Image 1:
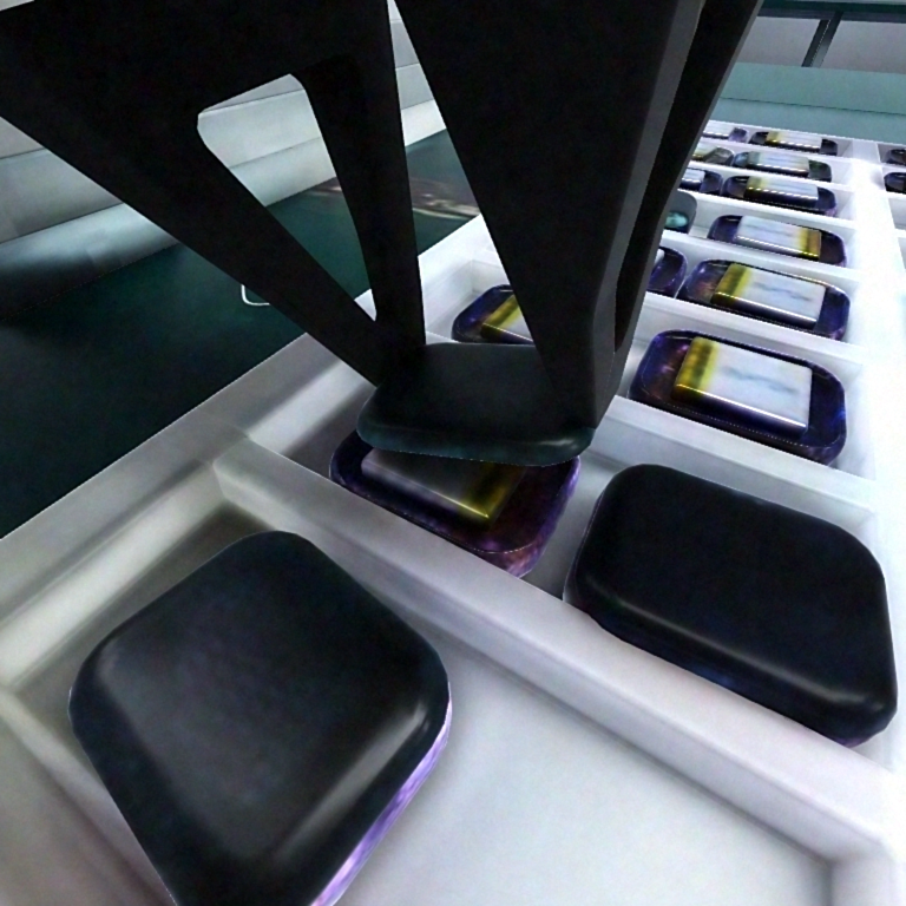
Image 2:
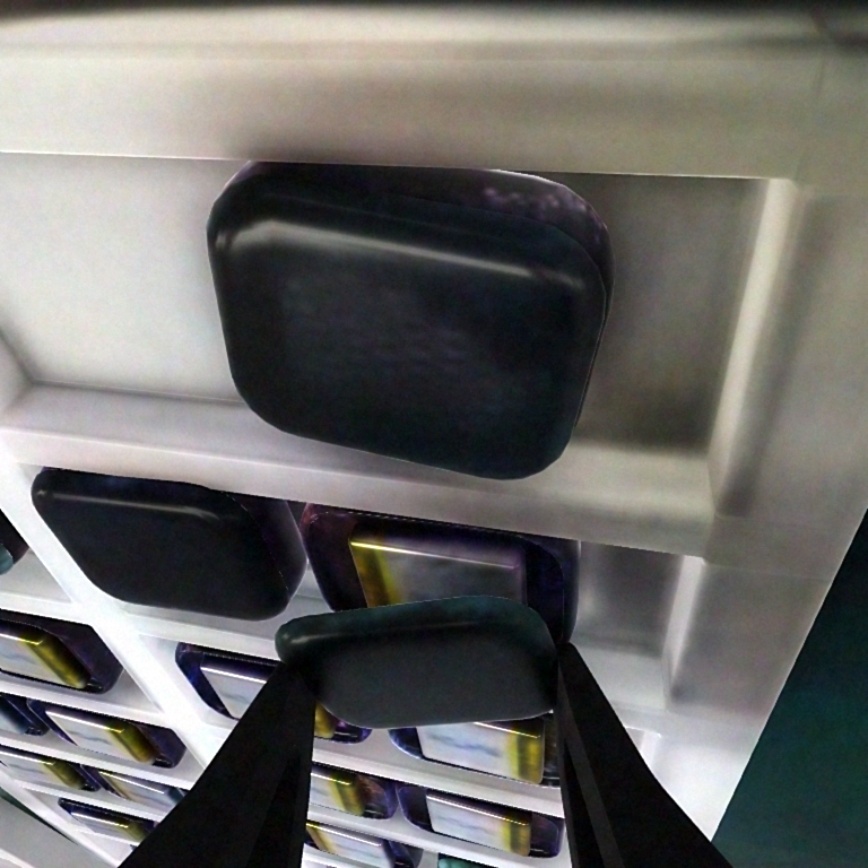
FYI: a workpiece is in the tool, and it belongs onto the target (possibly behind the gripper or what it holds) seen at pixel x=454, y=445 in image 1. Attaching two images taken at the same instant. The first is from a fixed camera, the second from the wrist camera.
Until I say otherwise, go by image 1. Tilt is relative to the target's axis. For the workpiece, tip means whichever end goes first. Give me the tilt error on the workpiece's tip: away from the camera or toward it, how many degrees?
Toward the camera, 6°

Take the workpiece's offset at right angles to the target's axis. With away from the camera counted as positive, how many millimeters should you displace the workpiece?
-7 mm

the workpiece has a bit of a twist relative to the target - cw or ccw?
ccw

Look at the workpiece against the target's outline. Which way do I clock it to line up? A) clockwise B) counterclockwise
A

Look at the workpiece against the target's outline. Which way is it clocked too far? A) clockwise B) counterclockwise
B

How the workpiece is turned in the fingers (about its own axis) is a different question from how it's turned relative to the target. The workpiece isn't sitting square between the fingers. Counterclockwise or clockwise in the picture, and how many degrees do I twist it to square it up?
Clockwise, 15°

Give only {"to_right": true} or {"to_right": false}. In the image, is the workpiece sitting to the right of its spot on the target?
{"to_right": true}

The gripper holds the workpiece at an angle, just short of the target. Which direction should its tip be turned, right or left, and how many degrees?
Left, 8 degrees

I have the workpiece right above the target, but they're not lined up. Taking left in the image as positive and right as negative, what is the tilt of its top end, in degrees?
8°
